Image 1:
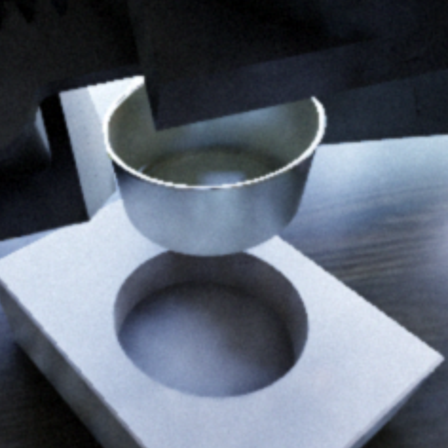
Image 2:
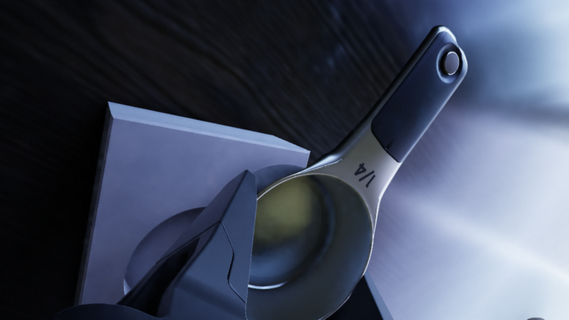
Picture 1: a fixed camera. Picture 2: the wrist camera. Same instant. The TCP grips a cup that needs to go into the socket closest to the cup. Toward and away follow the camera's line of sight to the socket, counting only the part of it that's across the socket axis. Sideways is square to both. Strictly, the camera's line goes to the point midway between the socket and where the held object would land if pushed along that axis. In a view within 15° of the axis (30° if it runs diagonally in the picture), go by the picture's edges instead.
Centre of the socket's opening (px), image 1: (210, 312)
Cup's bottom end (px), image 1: (210, 196)
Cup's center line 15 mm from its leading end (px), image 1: (210, 153)
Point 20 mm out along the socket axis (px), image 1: (218, 264)
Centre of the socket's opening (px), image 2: (199, 270)
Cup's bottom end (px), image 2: (276, 227)
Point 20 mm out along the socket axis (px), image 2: (213, 299)
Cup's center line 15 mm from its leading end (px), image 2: (292, 242)
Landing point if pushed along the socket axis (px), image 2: (261, 214)
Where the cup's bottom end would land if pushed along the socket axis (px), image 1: (206, 231)
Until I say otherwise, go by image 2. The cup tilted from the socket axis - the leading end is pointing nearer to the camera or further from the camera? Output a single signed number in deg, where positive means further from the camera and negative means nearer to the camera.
+6
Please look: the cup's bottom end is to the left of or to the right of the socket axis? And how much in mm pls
Right, 35.2 mm
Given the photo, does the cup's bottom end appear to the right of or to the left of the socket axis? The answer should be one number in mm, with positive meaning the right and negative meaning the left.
+35.2
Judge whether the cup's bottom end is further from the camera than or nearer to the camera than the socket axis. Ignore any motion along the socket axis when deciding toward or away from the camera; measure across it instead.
Nearer
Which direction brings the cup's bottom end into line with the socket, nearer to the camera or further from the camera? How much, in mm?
Further, 2.9 mm
